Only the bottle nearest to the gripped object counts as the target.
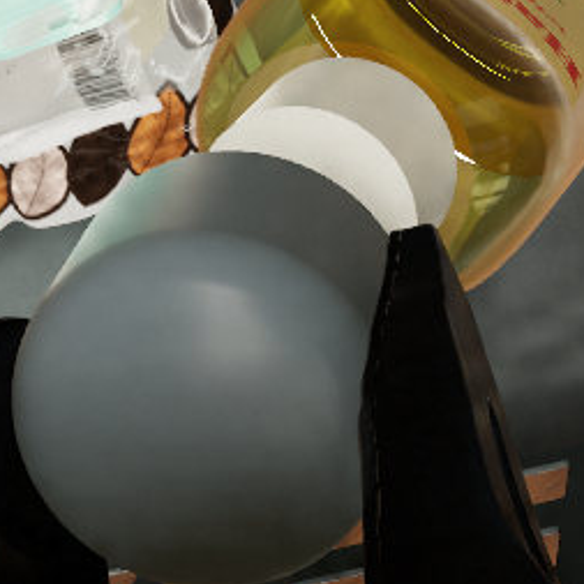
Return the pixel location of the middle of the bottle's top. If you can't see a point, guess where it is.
(299,222)
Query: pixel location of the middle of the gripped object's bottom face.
(240,316)
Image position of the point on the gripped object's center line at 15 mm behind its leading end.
(211,387)
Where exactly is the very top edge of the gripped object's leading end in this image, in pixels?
(236,149)
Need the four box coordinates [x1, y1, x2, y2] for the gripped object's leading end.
[68, 150, 414, 473]
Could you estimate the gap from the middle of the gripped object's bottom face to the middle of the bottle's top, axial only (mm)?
33.3 mm
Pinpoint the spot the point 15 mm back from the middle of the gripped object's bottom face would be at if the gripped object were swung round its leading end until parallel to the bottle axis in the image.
(186,382)
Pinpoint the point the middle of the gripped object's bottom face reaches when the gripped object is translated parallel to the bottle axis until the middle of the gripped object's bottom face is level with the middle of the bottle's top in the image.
(330,205)
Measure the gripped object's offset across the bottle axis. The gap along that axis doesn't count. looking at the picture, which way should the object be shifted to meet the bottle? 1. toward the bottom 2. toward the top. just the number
1
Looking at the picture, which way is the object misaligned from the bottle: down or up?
Up
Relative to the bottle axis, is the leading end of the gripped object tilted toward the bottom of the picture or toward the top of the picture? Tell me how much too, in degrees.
up, 1°
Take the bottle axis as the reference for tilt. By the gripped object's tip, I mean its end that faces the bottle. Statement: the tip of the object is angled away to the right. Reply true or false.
false
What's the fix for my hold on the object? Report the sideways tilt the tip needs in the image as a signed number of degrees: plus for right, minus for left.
9°
